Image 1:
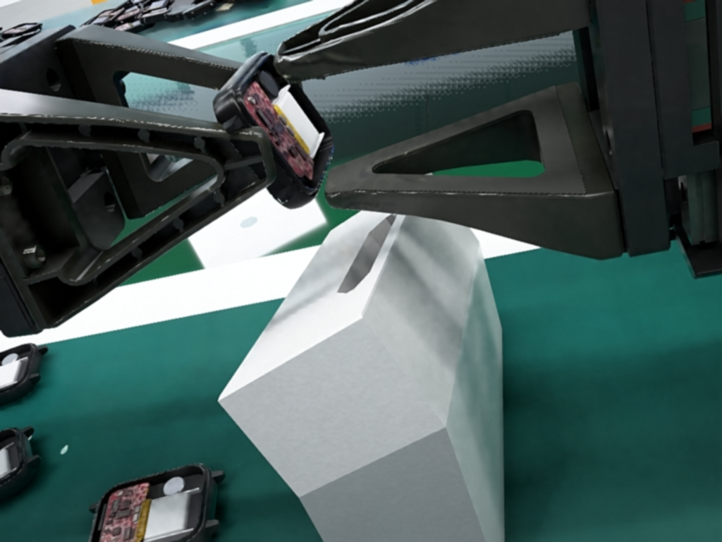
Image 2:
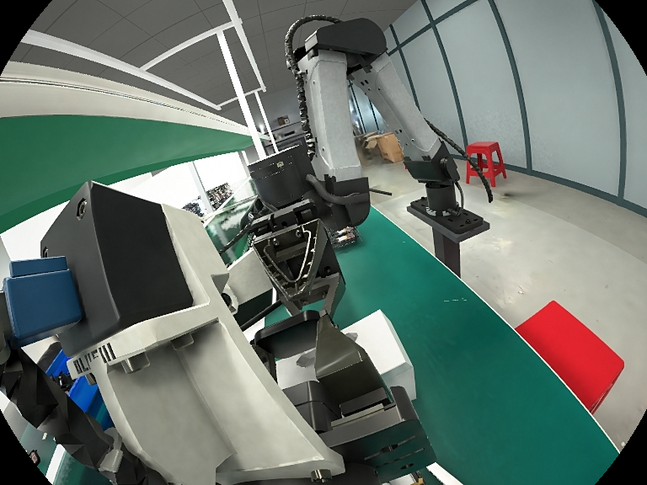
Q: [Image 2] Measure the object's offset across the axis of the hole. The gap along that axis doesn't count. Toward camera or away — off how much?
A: 1 mm away from the camera.

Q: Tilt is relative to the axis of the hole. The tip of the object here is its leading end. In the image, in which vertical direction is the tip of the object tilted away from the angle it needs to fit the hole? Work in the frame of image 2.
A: Down

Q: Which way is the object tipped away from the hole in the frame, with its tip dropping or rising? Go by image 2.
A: dropping

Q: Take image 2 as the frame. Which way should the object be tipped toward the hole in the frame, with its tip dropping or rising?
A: rising

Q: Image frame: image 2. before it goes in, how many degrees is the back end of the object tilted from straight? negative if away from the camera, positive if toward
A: +3°

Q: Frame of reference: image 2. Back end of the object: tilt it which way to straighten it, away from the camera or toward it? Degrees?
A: Away from the camera, 3°

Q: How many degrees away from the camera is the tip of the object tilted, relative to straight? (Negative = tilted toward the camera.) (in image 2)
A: 3°

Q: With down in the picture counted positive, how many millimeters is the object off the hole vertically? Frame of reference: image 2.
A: 2 mm

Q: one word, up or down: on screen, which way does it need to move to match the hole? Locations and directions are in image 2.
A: up
